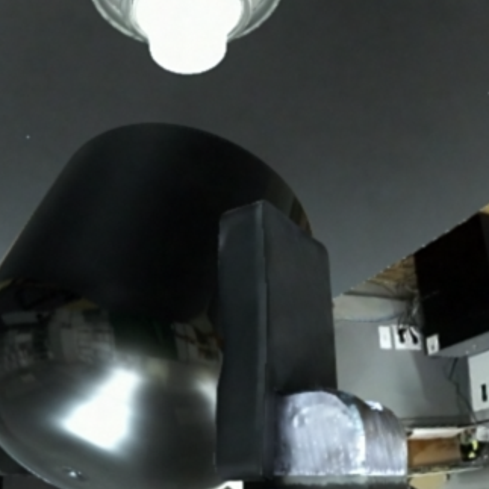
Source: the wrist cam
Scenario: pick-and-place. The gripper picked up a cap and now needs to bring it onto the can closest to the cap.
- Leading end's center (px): (180, 236)
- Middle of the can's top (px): (187, 51)
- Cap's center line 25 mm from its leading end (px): (137, 334)
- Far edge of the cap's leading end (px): (167, 316)
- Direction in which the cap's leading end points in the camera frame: [0.35, -0.66, 0.66]
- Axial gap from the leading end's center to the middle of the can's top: 45.2 mm
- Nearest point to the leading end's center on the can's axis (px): (190, 230)
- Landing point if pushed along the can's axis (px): (180, 60)
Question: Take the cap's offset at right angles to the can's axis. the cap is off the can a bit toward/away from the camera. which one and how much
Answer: away, 3.1 mm
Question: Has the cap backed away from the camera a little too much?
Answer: Yes
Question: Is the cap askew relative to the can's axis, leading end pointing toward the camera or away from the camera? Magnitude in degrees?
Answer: Away, 22 degrees
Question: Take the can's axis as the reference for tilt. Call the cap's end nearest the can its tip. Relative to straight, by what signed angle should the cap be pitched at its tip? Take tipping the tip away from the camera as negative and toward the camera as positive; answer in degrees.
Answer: +22°
